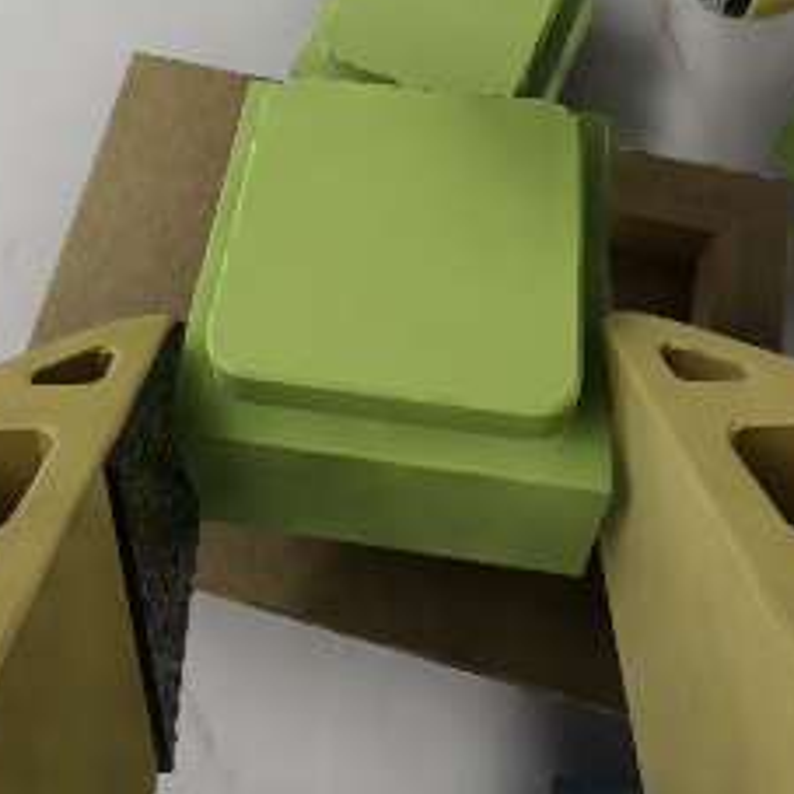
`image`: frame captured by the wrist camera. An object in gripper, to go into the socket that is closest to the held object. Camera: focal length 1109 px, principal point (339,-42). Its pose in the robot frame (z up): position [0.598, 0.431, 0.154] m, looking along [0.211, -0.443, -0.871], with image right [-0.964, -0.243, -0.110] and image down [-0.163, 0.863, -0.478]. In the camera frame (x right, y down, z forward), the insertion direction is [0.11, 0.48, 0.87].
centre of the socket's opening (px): (535,355)
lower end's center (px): (405,360)
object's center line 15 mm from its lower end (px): (405,280)
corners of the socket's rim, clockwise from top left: (411,168), (718,232), (685,581), (339,487)
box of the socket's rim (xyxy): [339, 168, 718, 581]
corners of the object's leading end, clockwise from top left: (268,193), (582,227), (582,577), (195,519)
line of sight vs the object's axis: 24°
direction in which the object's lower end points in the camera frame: [0.04, 0.70, 0.72]
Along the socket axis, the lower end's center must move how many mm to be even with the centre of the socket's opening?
Can't tell exactly when looking along the axis: probably 6 to 19 mm. A side view would settle it.
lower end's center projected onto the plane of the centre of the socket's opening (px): (411,378)
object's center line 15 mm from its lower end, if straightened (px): (394,330)
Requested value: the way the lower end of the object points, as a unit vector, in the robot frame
[0.00, 0.28, -0.96]
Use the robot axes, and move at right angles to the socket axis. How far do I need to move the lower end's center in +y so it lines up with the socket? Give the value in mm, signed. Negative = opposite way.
-5.0
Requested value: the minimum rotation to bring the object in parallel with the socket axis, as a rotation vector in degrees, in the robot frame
[-16, 0, 0]
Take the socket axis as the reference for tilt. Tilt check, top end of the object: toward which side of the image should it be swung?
Left
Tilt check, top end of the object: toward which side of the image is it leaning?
Right
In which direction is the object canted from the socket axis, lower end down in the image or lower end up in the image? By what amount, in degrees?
down, 16°
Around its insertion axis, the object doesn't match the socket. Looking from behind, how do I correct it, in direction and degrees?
Clockwise by 7°
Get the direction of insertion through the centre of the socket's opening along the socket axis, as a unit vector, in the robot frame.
[0.00, 0.00, -1.00]
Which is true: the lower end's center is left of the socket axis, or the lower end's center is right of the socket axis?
left
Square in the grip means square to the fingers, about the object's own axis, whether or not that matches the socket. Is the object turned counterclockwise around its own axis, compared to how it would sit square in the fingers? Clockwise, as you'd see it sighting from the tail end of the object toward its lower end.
no
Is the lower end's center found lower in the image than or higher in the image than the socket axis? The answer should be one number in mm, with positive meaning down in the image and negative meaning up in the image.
2.0
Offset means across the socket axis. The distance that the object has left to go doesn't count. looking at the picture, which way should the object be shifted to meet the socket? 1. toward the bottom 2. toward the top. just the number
2
